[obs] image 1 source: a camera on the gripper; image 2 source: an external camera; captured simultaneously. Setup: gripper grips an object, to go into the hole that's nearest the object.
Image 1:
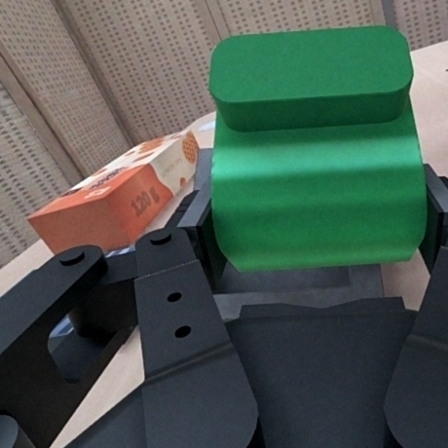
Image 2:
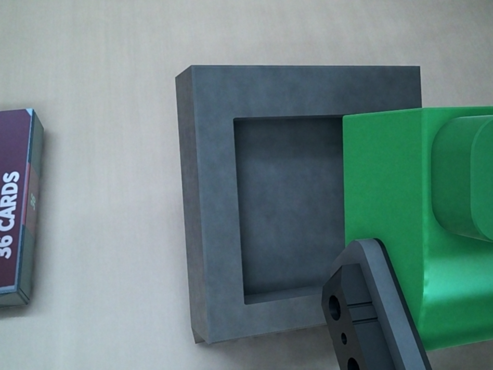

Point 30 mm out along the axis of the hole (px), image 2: (367, 209)
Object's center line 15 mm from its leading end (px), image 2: (467, 221)
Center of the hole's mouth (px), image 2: (322, 204)
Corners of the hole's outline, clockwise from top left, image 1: (219, 173), (340, 167), (352, 286), (209, 295)
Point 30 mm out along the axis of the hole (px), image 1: (272, 194)
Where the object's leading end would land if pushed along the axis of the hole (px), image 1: (321, 228)
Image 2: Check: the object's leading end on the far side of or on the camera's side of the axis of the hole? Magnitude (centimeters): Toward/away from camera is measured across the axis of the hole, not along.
2.0 cm to the far side
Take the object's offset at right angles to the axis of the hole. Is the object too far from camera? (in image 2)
Yes
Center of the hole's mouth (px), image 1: (280, 225)
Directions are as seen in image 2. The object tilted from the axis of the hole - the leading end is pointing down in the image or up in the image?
Up
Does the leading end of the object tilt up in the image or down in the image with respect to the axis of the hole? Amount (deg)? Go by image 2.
3 deg up
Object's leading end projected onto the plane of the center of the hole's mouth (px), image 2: (369, 208)
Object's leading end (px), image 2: (433, 214)
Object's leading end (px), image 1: (320, 190)
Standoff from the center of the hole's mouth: 3.6 cm
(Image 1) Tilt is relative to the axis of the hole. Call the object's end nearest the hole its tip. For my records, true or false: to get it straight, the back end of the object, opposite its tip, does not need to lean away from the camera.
False
